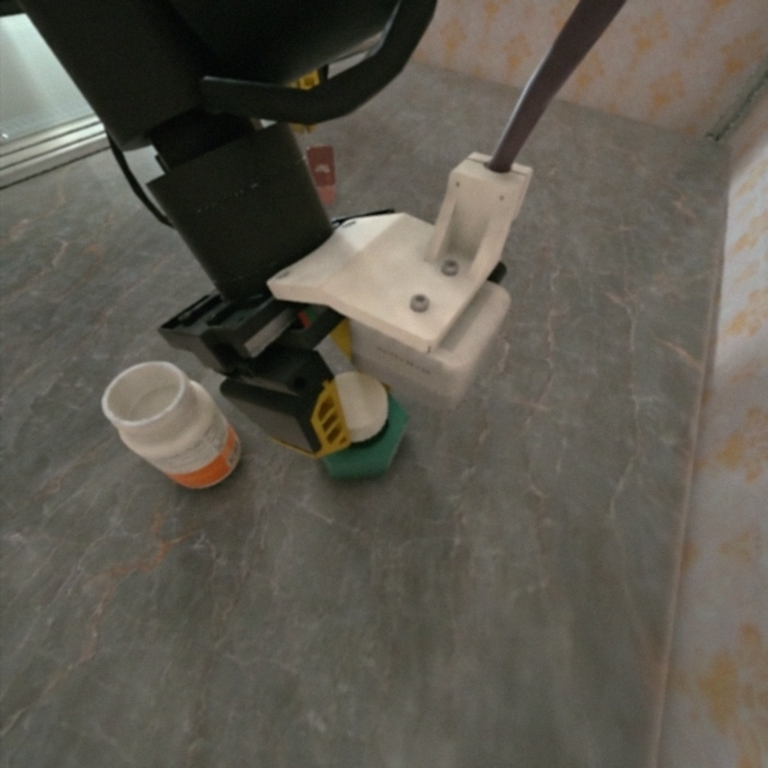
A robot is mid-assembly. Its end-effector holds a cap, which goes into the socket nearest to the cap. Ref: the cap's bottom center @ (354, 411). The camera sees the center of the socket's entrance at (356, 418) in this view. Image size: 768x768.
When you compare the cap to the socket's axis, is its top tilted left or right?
left

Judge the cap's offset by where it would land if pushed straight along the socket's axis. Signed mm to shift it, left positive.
-2 mm

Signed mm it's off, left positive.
2 mm
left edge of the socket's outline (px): (323, 419)
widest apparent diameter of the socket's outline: 66 px
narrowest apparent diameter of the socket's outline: 58 px
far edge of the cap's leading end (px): (353, 384)
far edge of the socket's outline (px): (356, 390)
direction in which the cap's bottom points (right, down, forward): [0.00, 0.58, 0.82]
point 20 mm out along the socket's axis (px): (356, 402)
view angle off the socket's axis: 28°
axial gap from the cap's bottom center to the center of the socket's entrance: 7 mm
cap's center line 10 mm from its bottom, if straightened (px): (354, 403)
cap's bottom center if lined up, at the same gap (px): (356, 413)
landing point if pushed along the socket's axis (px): (354, 416)
